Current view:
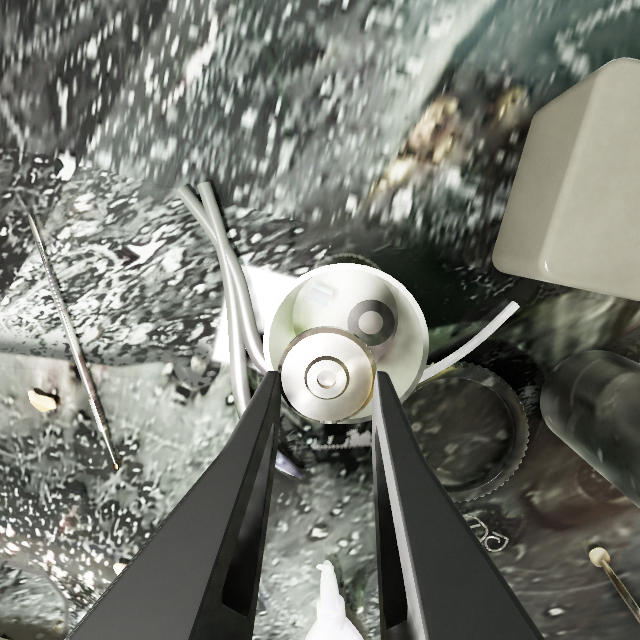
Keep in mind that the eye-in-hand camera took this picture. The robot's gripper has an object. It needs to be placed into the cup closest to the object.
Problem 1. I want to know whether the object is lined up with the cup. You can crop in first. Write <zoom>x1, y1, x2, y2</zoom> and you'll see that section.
<zoom>190, 240, 510, 560</zoom>
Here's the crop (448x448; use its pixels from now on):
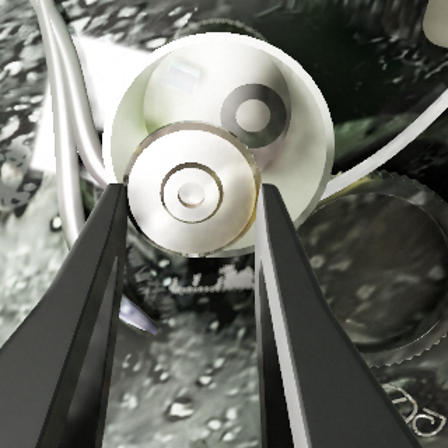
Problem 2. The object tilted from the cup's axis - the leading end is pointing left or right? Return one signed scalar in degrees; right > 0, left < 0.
0
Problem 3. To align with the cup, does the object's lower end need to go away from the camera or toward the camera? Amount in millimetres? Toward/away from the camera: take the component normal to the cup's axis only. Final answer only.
Toward, 4.1 mm
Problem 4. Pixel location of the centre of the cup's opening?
(217,149)
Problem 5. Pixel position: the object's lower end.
(192,186)
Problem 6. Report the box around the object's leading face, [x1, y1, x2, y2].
[125, 119, 260, 250]
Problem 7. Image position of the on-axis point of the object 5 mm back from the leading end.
(191,192)
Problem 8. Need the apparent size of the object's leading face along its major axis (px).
136 px
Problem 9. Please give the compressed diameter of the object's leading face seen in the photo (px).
130 px
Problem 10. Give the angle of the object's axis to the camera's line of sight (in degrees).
16 degrees
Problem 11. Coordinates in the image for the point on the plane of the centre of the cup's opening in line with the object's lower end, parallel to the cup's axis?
(195,163)
